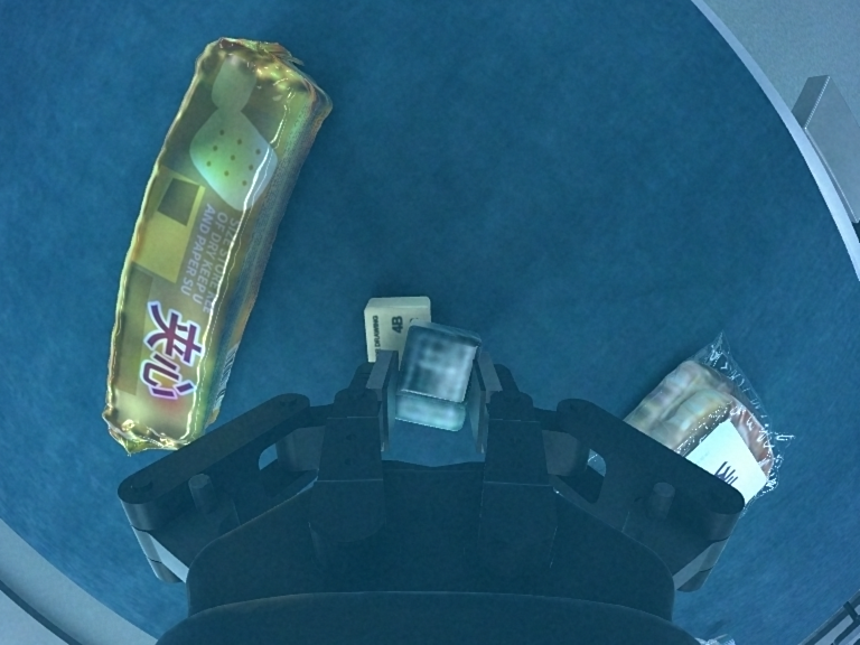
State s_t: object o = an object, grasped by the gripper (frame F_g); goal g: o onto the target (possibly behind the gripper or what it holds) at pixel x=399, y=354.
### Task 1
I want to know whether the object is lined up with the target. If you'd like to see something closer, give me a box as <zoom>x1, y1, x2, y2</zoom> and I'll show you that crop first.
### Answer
<zoom>290, 230, 560, 500</zoom>
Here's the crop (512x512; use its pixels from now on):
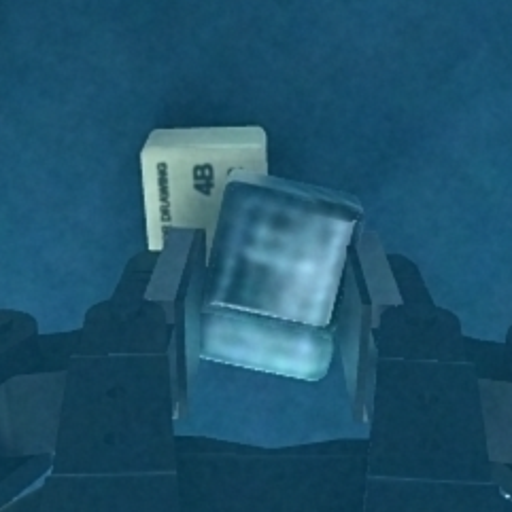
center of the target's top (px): (206, 236)
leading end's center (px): (276, 261)
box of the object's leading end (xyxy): [194, 165, 360, 351]
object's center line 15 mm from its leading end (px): (276, 284)
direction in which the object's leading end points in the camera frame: [0.01, -0.18, 0.98]
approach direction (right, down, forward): [0.00, -0.33, 0.94]
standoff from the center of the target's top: 6.1 mm
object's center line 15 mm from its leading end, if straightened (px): (276, 295)
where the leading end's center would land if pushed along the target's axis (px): (275, 249)

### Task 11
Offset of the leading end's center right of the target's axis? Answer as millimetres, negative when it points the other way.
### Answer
14.8

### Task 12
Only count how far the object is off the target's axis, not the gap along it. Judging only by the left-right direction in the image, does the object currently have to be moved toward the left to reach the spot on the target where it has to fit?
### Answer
Yes

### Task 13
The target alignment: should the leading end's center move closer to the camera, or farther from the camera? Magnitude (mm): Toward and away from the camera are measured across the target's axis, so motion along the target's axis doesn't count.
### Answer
closer, 1.9 mm

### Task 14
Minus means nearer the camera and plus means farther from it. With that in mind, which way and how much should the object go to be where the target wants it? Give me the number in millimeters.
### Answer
-1.9 mm

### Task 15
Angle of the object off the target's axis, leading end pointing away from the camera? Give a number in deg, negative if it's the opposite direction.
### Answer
8.8

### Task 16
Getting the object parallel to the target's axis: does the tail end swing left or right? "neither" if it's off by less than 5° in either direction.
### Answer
neither

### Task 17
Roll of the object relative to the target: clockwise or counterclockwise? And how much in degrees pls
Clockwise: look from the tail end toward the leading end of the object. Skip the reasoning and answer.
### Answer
clockwise, 14.2°

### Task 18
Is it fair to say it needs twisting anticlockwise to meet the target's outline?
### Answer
Yes
